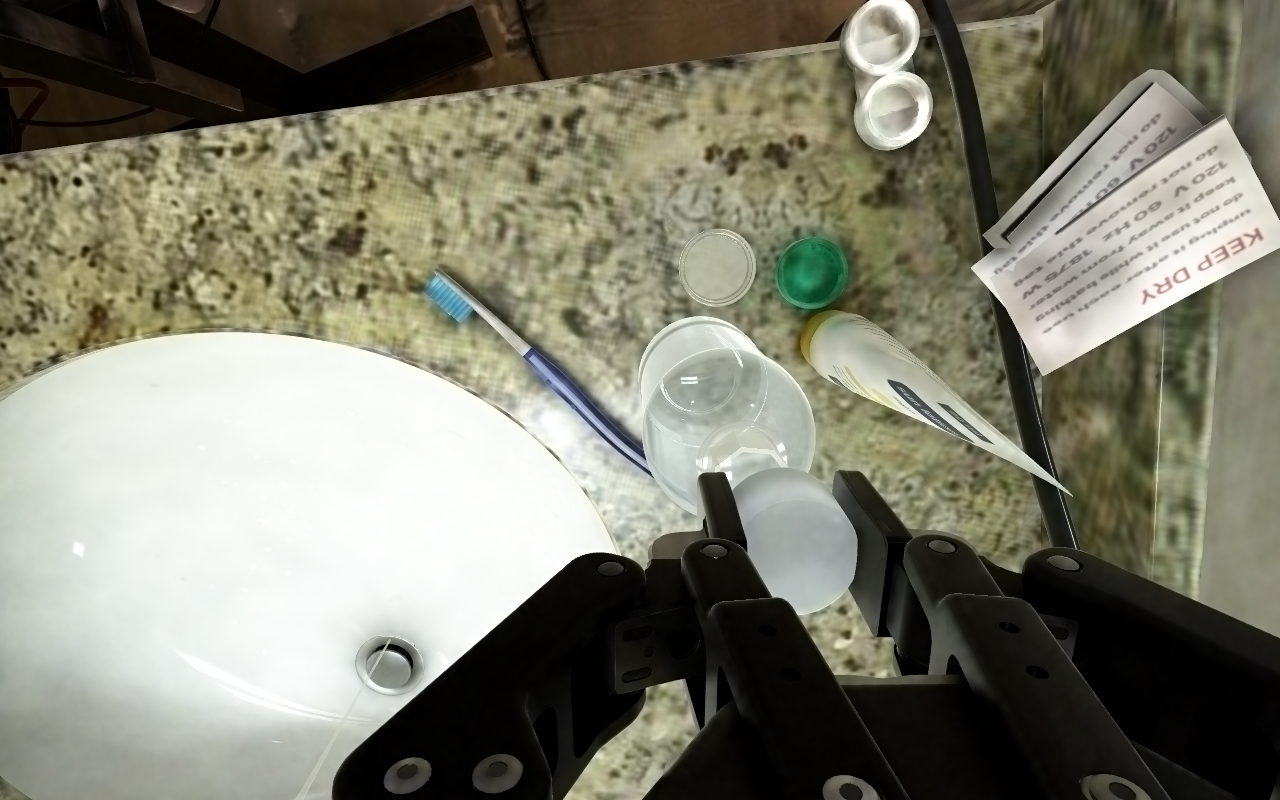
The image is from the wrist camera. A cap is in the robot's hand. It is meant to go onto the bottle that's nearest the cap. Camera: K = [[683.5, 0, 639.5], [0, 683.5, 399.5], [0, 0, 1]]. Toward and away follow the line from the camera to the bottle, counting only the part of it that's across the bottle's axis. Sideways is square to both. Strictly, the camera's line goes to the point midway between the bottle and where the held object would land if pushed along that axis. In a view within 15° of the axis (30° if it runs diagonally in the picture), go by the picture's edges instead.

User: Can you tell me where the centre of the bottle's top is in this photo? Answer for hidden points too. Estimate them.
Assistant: (752, 485)
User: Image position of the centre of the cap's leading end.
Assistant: (778, 523)
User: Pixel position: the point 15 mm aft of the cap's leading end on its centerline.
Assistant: (792, 552)
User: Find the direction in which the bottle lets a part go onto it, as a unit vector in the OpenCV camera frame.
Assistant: [0.00, -0.24, 0.97]
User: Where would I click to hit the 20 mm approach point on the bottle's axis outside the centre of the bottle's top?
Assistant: (765, 514)
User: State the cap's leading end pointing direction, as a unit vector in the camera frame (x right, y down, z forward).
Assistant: [-0.01, -0.26, 0.97]
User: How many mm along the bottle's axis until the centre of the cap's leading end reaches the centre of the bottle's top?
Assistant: 28.1 mm
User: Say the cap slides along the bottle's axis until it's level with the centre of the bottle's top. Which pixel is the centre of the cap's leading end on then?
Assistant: (758, 482)
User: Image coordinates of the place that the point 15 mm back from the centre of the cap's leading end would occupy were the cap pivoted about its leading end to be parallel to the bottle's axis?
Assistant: (792, 551)
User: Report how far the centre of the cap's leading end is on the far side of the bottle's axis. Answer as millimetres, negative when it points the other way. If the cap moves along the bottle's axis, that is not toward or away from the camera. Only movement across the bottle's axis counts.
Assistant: -0.2
